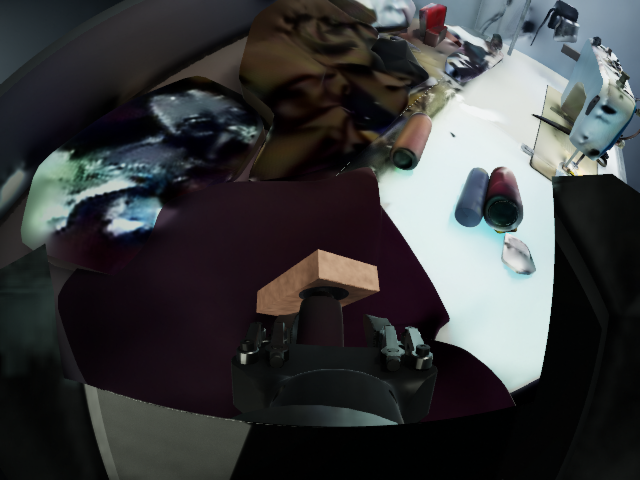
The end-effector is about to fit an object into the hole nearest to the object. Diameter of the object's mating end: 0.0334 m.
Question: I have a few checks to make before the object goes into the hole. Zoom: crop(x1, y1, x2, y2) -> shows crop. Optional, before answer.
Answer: crop(270, 270, 370, 370)
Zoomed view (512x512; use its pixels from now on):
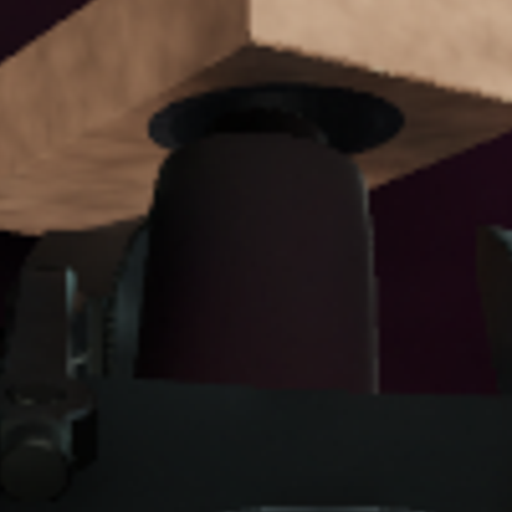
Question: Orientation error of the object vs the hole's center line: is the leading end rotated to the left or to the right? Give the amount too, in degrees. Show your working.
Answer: Leading end at (264, 134)
30 mm back along its center line: (255, 309)
If it were straight, that would be at (270, 322)
The difference has a component of 13.7 px to the left
At about 6.78 px/mm, that's 13.7 / 6.78 = 2.0 mm
Its tail end leans asin(2.0 / 30) = 4° that way, so its leading end points to the right
Answer: right, 4°
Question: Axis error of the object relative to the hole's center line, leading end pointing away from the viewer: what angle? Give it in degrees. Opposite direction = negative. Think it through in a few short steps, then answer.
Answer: If it were straight, the object would be seen about 71° from end-on
It's seen about 60° from end-on
Its tail end leans 71 - 60 = 11° toward the viewer, so its leading end points away from the viewer
Answer: 11
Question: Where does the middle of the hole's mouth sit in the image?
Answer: (275, 128)
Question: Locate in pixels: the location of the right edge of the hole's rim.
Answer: (382, 124)
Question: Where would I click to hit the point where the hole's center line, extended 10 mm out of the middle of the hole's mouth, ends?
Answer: (277, 187)
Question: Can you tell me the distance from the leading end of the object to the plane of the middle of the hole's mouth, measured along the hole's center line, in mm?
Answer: 3.0 mm
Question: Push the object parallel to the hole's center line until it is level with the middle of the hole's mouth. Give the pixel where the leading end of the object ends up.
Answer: (263, 116)
